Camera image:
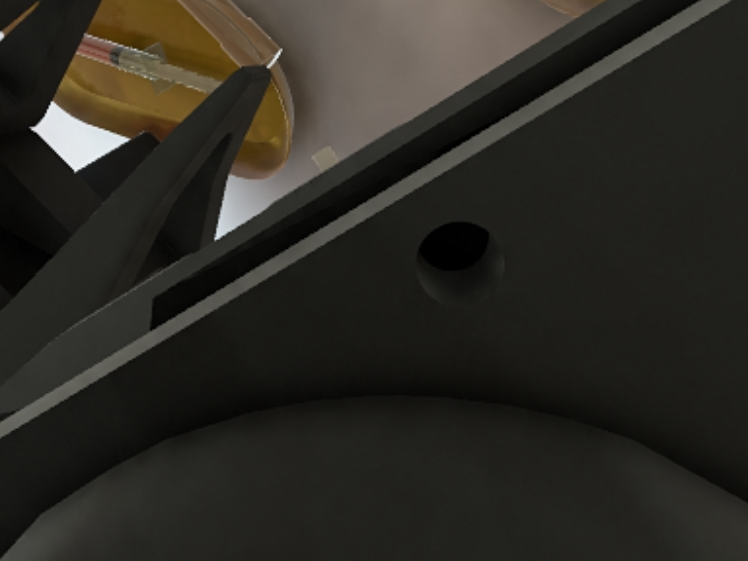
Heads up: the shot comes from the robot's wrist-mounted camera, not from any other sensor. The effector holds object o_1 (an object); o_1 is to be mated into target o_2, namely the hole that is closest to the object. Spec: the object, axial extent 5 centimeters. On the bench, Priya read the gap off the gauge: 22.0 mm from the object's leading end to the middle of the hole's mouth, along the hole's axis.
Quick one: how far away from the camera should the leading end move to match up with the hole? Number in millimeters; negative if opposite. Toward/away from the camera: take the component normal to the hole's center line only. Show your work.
Leading end at (319, 150), hole at (265, 63)
Gap along the axis ≈ 22.0 mm
Pushed straight in, it lands at (239, 76)
Its miss has a component of 10.3 px nearer to the camera
Scale that way ≈ 1.04 px/mm
Offset = 10.3 / 1.04 = 9.9 mm
Final answer: 9.9
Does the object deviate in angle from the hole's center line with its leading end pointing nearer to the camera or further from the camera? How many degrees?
nearer, 4°
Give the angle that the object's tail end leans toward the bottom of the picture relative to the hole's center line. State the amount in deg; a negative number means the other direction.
16
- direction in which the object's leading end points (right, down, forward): [-0.52, -0.85, -0.09]
